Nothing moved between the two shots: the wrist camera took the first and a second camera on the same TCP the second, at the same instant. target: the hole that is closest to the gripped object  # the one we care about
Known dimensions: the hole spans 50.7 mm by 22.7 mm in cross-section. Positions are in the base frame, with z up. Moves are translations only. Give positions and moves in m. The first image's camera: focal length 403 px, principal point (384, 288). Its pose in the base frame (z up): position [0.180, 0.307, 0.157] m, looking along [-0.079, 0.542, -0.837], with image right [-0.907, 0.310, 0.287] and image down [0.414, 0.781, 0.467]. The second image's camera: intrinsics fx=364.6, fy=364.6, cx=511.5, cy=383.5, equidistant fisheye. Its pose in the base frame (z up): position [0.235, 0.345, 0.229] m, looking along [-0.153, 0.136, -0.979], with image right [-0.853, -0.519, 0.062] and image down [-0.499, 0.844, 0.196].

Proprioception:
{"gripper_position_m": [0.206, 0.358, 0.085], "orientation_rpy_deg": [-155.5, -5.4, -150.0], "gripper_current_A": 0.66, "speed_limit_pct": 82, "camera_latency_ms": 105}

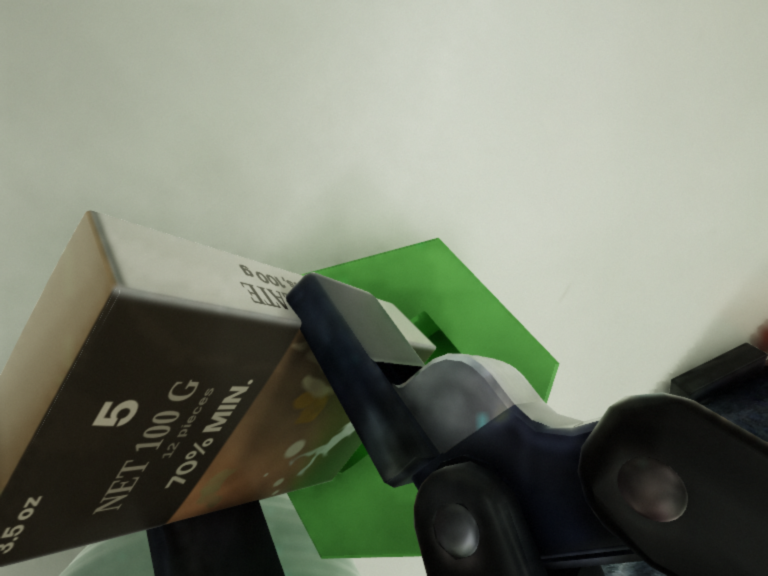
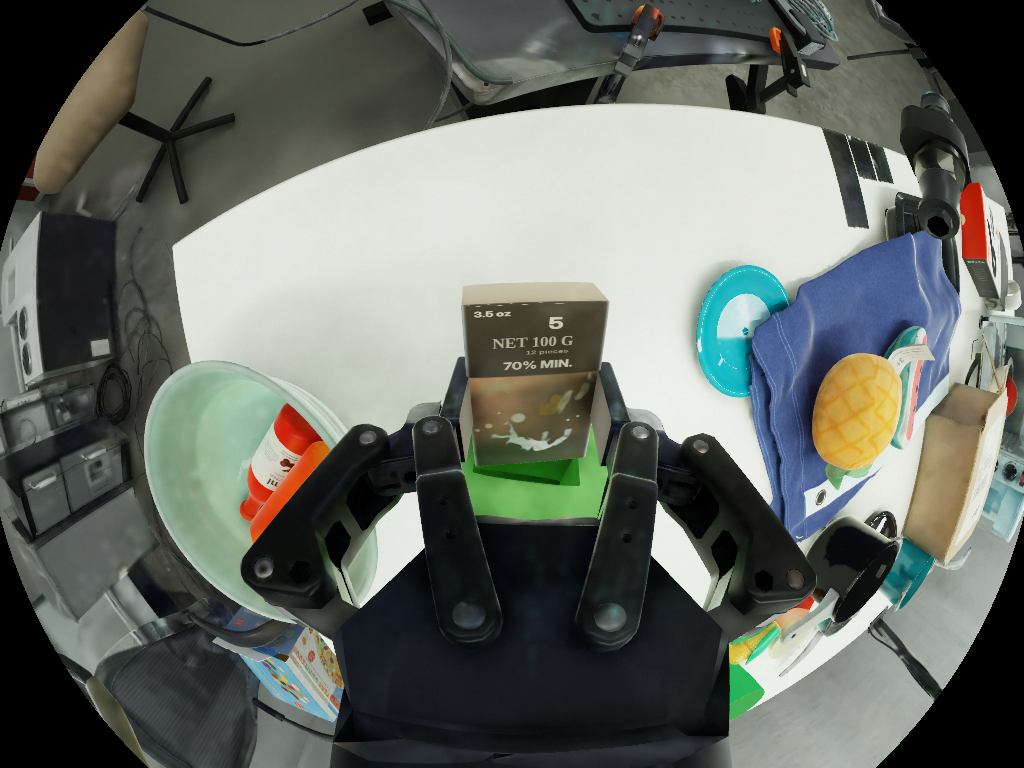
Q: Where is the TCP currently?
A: [0.206, 0.358, 0.085]
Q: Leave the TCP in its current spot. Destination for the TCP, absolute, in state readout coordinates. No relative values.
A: [0.206, 0.358, 0.085]
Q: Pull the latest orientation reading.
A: [-155.5, -5.4, -150.0]
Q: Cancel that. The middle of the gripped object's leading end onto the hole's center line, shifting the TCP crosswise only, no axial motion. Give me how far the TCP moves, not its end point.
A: [-0.002, 0.000, 0.001]
